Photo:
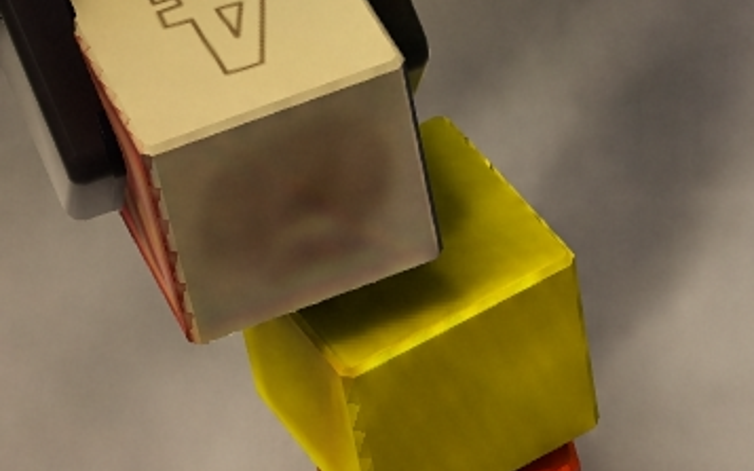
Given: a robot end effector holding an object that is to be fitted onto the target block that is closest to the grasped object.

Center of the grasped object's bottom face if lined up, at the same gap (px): (387, 202)
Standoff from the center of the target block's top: 5.6 mm
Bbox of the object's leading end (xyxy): [107, 104, 447, 354]

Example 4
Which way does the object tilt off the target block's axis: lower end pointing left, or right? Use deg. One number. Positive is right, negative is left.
0
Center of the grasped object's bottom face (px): (275, 226)
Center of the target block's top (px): (394, 238)

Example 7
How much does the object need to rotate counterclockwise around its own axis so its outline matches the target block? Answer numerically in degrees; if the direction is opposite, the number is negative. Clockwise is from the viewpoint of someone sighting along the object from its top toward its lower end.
9

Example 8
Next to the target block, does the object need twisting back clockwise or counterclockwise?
counterclockwise
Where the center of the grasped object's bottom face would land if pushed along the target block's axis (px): (283, 262)

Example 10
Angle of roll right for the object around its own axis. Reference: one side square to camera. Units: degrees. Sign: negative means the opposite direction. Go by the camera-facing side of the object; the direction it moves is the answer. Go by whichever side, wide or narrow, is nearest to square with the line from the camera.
11
